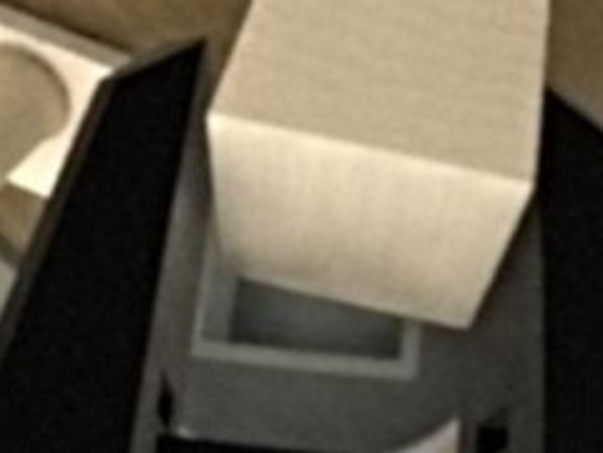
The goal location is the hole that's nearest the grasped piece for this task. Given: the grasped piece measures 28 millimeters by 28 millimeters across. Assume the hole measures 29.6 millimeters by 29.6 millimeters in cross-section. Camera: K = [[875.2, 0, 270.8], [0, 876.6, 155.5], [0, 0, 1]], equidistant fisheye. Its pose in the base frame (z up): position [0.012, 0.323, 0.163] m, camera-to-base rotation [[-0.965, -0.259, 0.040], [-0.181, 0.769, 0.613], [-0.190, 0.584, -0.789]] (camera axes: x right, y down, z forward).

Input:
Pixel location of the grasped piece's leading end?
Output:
(368, 199)
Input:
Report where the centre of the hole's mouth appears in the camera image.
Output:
(311, 255)
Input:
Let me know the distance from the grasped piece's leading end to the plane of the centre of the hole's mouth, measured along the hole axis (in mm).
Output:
29 mm
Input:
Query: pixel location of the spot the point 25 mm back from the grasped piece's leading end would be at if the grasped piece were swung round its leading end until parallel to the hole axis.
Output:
(355, 93)
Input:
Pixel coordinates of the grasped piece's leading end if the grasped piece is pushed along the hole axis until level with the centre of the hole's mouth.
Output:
(377, 275)
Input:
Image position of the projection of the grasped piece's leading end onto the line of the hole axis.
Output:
(285, 175)
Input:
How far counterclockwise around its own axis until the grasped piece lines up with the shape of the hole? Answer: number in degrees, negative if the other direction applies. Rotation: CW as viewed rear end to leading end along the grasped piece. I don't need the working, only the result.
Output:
5.7
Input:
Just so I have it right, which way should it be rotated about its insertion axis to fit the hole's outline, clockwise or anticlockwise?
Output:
Anticlockwise
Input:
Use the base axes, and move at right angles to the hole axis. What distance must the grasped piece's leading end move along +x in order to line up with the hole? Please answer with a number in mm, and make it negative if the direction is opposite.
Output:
10
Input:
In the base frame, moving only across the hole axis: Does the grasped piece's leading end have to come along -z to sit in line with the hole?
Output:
Yes
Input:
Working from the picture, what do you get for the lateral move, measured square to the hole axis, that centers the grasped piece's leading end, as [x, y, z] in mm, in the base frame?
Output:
[10.2, 1.5, -2.0]
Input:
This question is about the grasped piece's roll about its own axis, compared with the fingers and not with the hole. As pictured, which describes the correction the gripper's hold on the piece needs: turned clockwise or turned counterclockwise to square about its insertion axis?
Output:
It needs to be turned counterclockwise.
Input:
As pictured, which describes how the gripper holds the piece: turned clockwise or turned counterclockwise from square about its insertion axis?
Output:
It's held turned clockwise from square.
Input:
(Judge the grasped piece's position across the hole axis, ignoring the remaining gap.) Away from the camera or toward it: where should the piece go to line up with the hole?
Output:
Away from it
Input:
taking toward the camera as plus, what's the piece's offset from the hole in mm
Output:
+5 mm
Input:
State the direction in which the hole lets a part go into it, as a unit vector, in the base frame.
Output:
[-0.22, 0.85, -0.48]
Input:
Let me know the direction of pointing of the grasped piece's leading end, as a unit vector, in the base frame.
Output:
[-0.11, 0.95, -0.30]
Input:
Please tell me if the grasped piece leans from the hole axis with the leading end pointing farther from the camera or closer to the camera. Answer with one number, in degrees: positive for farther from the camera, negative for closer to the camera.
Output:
-8.2
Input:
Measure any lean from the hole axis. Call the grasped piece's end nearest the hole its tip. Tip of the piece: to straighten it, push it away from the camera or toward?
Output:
Away
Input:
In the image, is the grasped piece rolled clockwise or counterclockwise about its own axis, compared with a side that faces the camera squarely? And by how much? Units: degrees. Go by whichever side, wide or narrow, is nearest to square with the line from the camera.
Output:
Clockwise, 2.9°
